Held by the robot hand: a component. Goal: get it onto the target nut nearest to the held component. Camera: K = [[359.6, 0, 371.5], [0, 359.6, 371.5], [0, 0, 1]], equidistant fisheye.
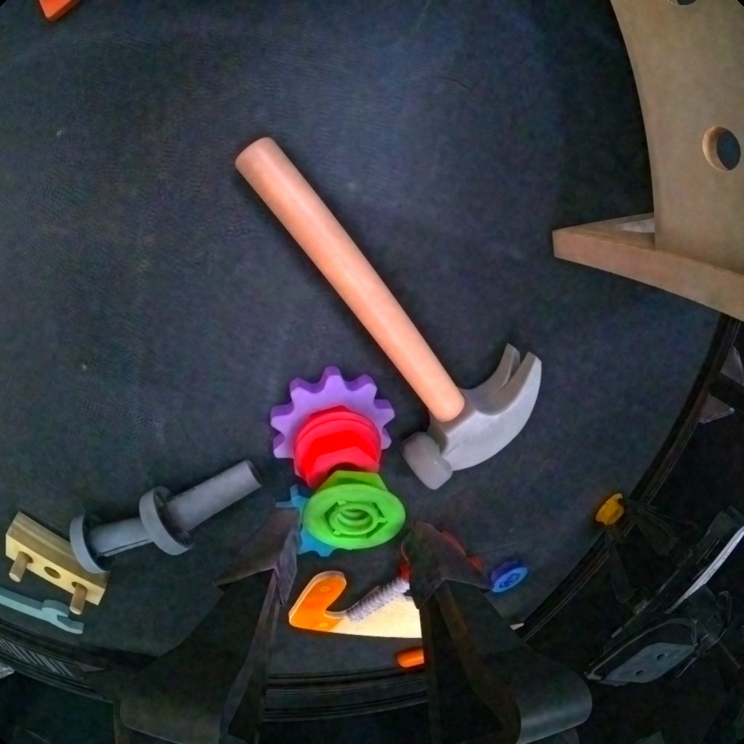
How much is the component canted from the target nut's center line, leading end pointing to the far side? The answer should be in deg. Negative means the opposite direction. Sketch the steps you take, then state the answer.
If it were straight, the component would be seen about 46° from end-on
It's seen about 47° from end-on
Its rear end leans 47 - 46 = 1° to the far side, so its leading end points to the near side
Final answer: -1
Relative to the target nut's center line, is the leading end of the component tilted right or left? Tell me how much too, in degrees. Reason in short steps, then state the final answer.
Leading end at [353, 494]
10 mm back along its center line: [353, 515]
If it were straight, that would be at [359, 514]
The difference has a component of 6.0 px left
At about 2.95 px/mm, that's 6.0 / 2.95 = 2.0 mm
Its rear end leans asin(2.0 / 10) = 12° that way, so its leading end points right
Final answer: right, 12°
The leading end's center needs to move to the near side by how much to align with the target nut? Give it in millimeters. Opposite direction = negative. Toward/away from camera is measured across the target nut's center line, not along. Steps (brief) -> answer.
Leading end at [353, 494], target nut at [343, 476]
Gap along the axis ≈ 5.6 mm
Pushed straight on, it lands at [350, 484]
Its miss has a component of 9.6 px to the far side
Scale that way ≈ 1.97 px/mm
Offset = 9.6 / 1.97 = 4.9 mm
Final answer: 4.9
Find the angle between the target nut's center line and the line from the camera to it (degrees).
42°
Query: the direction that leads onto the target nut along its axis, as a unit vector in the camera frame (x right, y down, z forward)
[-0.24, -0.41, 0.88]
